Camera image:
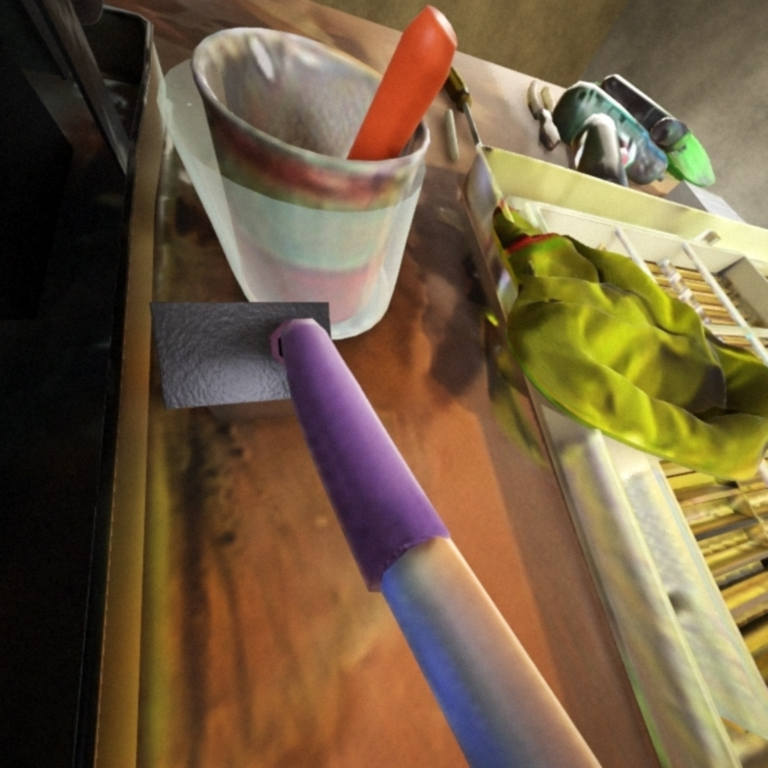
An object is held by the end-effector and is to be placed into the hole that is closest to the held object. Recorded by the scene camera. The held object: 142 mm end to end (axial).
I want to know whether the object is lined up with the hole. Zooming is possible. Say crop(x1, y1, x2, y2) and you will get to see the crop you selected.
crop(200, 180, 450, 430)
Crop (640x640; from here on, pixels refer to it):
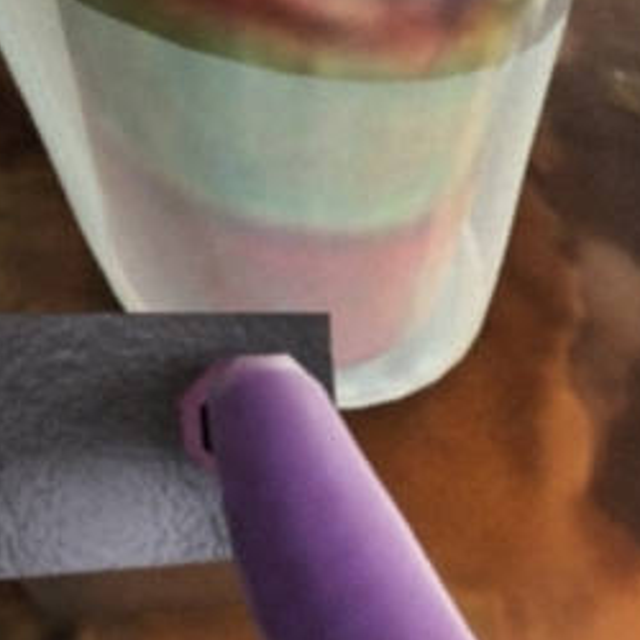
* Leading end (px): (266, 409)
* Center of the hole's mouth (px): (243, 422)
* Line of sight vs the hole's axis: 3°
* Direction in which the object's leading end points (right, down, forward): [-0.36, -0.47, 0.81]

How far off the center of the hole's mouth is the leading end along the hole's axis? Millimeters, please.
Unclear from nearly end-on: probably 0 to 9 mm. A look from the side would settle it.
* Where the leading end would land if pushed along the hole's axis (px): (266, 411)

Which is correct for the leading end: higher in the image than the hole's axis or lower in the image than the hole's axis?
Higher

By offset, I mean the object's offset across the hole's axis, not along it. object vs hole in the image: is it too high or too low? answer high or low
high

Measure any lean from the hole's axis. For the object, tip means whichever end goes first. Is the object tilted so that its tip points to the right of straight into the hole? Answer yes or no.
no

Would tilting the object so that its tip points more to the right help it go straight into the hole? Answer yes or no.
yes

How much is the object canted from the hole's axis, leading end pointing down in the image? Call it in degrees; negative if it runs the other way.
-22
